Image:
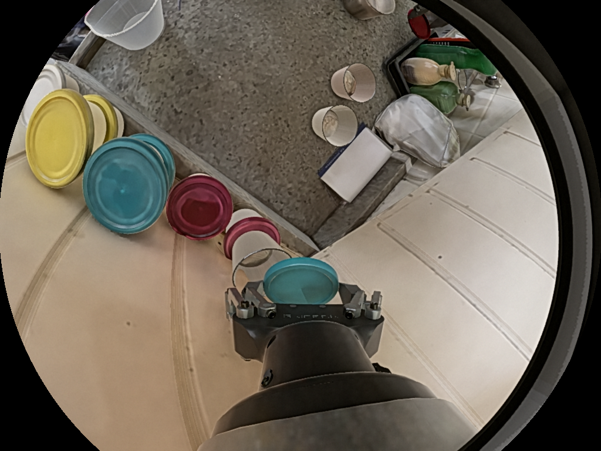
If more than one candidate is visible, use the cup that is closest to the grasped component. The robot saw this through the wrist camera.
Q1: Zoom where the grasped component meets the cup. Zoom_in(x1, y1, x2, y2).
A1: zoom_in(180, 170, 370, 360)
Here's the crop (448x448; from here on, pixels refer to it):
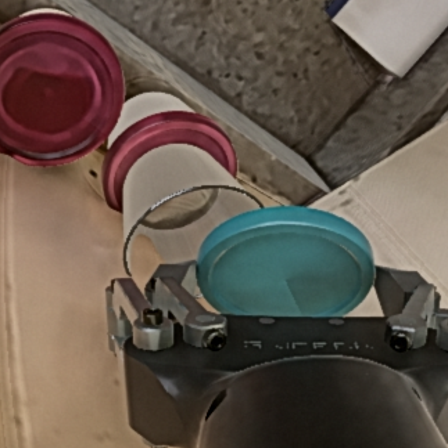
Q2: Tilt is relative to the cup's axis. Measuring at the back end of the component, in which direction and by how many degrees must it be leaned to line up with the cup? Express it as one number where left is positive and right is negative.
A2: -24°
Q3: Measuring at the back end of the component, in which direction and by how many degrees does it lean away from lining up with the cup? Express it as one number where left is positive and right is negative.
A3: +24°
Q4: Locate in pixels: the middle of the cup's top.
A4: (199, 248)
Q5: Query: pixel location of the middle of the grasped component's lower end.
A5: (285, 269)
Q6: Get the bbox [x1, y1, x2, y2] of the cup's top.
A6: [123, 185, 271, 301]
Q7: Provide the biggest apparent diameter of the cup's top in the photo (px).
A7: 154
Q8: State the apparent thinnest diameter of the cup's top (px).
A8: 106
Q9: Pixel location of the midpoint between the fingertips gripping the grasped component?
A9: (284, 266)
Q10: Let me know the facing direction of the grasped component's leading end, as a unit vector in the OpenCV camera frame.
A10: [-0.02, -0.57, 0.82]
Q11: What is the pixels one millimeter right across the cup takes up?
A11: 2.0
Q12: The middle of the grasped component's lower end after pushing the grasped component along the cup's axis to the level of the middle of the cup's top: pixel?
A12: (257, 225)
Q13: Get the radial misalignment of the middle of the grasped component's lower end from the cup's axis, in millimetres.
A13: 31.4
